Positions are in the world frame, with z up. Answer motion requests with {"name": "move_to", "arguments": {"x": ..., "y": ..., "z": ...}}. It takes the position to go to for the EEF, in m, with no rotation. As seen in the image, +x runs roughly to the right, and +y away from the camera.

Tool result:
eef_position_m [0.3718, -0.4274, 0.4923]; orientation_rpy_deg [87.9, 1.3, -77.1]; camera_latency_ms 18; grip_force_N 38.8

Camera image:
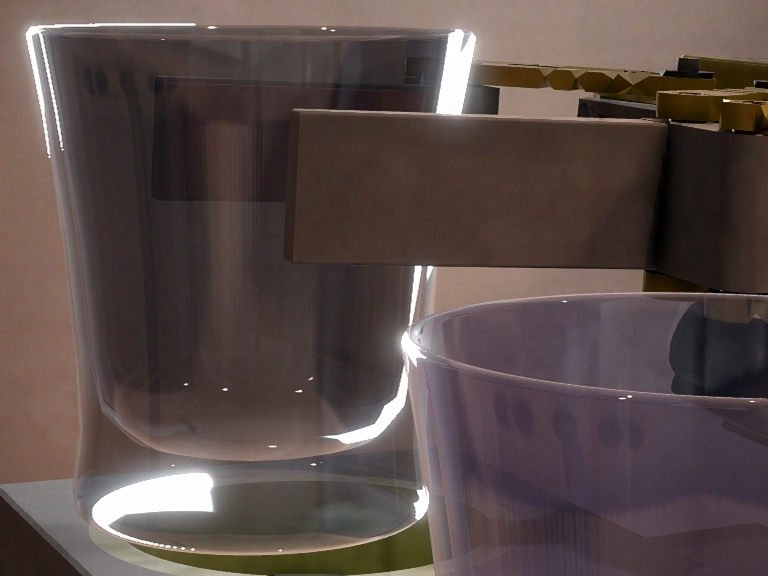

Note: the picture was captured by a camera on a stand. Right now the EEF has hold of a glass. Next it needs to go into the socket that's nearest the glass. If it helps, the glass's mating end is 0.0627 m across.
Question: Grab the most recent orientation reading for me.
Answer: [87.9, 1.3, -77.1]

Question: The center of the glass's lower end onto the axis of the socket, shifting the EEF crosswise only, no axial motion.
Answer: {"name": "move_to", "arguments": {"x": 0.3805, "y": -0.4358, "z": 0.4923}}

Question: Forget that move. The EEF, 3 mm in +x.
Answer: {"name": "move_to", "arguments": {"x": 0.3748, "y": -0.4274, "z": 0.4923}}
